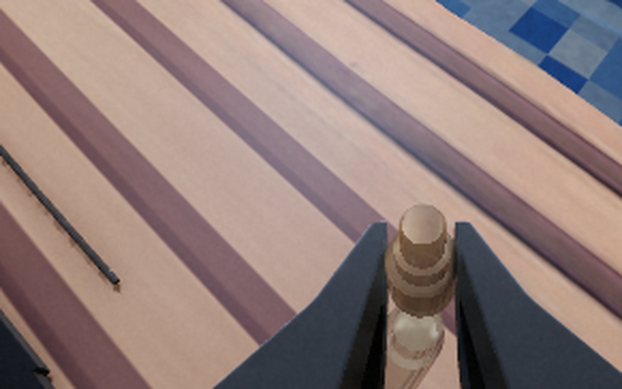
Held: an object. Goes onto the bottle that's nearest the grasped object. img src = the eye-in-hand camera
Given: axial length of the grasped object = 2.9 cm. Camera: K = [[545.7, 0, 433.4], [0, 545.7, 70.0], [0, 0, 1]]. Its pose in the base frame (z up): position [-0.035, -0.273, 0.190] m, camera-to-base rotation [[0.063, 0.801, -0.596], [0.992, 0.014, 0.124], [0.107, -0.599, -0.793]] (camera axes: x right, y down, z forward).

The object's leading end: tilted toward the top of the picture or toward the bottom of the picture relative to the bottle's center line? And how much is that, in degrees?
down, 2°
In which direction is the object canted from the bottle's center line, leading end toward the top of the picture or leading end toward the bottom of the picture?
down
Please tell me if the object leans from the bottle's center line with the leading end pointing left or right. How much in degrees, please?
right, 5°
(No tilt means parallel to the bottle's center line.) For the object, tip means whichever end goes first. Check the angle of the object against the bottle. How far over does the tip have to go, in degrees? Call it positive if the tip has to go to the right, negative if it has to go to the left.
-5°
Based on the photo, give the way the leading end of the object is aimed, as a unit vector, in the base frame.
[0.03, 0.09, -1.00]
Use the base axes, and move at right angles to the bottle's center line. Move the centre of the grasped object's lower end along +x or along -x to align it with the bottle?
+x
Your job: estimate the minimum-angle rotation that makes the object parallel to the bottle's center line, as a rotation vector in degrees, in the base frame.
[-5, 2, 0]
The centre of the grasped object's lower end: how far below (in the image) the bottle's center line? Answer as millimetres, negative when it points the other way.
-7
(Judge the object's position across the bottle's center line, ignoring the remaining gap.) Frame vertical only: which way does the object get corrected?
Toward the bottom
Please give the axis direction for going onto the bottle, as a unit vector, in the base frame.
[0.00, 0.00, -1.00]
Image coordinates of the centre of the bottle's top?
(417, 322)
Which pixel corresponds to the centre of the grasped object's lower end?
(422, 281)
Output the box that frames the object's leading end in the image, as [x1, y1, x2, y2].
[388, 248, 456, 317]
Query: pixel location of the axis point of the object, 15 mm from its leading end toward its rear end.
(422, 255)
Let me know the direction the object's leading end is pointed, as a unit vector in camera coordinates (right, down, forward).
[-0.02, 0.62, 0.78]
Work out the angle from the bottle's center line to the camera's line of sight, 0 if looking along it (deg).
13°
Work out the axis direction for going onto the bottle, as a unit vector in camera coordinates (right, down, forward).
[-0.11, 0.60, 0.79]
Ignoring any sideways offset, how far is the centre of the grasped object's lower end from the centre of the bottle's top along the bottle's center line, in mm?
Can't tell exactly when looking along the axis: probably 0 to 12 mm. A side view would settle it.
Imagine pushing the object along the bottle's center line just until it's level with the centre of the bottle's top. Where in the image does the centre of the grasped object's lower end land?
(419, 289)
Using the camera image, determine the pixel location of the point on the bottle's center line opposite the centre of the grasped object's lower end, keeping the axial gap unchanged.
(420, 316)
